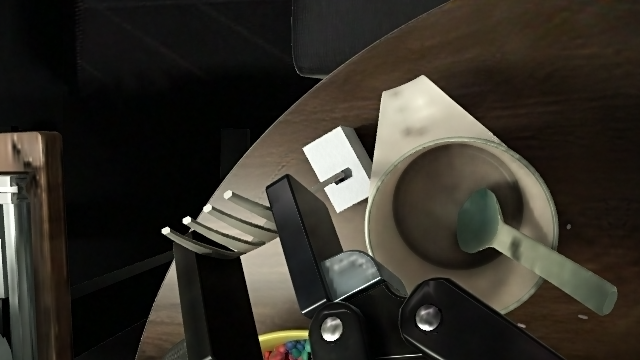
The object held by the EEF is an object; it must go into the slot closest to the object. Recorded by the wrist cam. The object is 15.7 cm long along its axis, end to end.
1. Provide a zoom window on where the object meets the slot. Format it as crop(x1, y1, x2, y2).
crop(310, 120, 410, 220)
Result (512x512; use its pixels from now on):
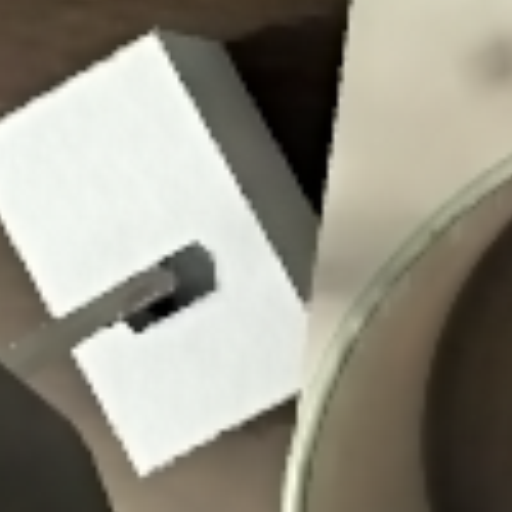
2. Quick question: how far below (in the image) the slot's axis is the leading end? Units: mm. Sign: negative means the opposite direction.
-0.5
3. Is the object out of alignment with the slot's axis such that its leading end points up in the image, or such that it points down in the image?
up
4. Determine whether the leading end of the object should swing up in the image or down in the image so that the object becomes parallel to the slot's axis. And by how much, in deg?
down, 3 deg
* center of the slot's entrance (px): (165, 287)
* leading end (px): (134, 298)
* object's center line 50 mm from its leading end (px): (29, 362)
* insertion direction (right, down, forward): [0.24, -0.06, 0.97]
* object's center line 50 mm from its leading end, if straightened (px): (5, 332)
